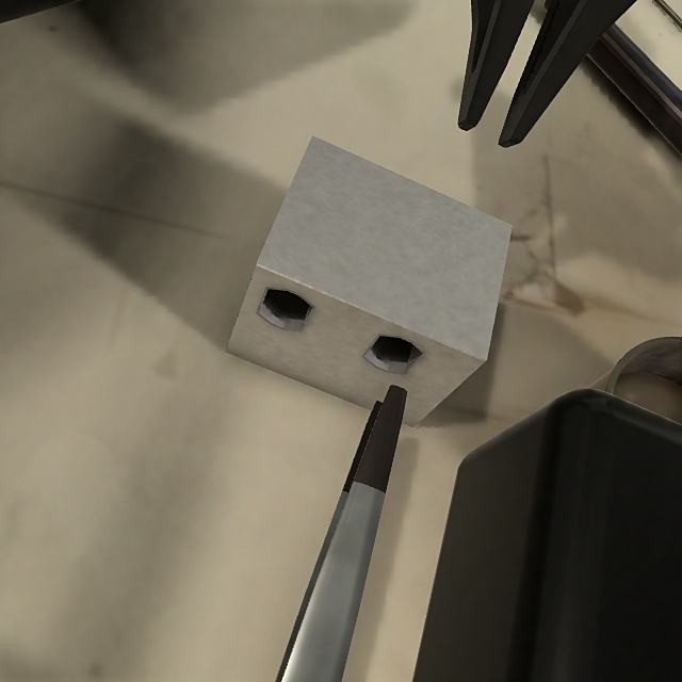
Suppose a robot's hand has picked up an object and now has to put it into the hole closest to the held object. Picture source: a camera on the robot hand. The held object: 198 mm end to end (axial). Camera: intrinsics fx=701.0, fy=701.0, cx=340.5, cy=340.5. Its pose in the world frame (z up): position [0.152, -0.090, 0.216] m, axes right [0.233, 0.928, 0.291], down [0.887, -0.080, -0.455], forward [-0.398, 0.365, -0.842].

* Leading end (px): (391, 396)
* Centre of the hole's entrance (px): (393, 354)
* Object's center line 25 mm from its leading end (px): (368, 475)
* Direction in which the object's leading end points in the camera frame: [0.29, -0.83, 0.48]
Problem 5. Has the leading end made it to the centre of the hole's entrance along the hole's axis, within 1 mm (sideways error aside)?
No
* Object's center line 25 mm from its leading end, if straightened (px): (370, 474)
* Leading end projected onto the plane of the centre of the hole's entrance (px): (401, 357)
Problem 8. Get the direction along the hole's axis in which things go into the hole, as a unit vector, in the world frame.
[-0.86, 0.50, 0.00]
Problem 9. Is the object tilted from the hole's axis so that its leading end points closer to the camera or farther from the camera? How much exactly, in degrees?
3 deg closer
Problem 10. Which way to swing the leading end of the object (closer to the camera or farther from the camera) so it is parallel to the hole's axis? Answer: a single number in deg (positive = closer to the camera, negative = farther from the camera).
-3
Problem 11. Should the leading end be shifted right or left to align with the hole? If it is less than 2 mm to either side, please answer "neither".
Left
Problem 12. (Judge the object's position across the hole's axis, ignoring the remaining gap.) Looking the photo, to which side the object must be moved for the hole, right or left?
Left
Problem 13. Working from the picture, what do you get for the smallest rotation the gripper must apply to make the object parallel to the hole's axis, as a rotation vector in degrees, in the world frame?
[-2, -3, 0]
